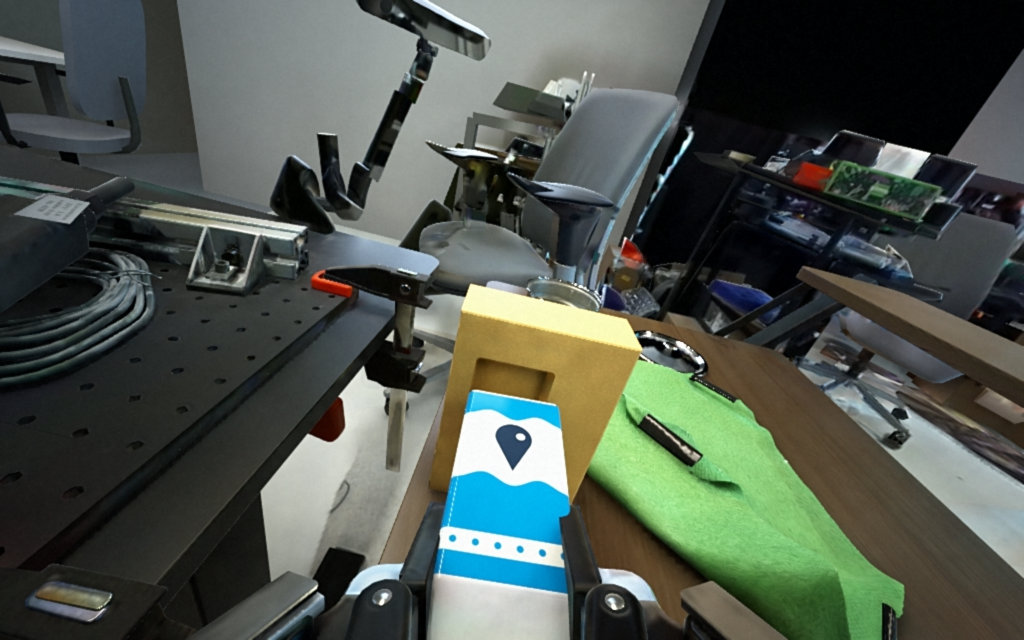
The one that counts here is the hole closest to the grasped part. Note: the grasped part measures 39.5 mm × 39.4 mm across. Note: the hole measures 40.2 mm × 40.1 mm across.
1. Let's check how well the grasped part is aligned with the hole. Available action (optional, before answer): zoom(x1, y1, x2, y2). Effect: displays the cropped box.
zoom(330, 270, 700, 640)
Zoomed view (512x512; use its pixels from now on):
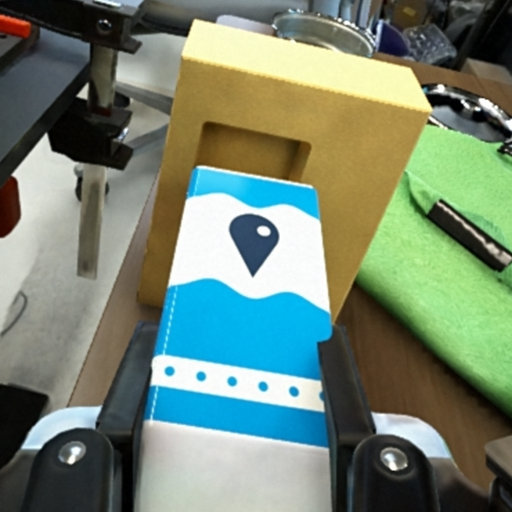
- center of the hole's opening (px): [246, 175]
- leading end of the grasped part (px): [245, 218]
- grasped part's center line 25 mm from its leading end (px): [240, 280]

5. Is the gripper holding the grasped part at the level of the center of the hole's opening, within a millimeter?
no
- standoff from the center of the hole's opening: 24.5 mm
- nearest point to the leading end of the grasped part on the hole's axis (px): [243, 222]
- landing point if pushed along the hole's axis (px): [248, 171]
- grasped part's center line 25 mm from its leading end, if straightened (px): [240, 281]

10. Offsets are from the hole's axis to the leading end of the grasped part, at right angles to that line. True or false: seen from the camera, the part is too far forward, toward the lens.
True

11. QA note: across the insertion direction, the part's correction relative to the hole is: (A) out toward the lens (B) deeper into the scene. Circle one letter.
B

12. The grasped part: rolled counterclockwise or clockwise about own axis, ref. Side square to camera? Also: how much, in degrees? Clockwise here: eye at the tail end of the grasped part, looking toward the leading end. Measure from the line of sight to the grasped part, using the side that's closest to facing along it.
7 deg clockwise

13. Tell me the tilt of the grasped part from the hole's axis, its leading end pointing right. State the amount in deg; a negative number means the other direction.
0

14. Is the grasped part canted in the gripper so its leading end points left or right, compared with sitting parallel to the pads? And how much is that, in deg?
1 deg right

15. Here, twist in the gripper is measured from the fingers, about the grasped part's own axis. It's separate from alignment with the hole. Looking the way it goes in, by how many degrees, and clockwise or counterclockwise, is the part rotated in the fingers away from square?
It's rotated 10° clockwise away from square.

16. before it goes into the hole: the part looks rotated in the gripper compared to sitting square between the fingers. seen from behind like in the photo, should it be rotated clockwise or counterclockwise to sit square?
counterclockwise
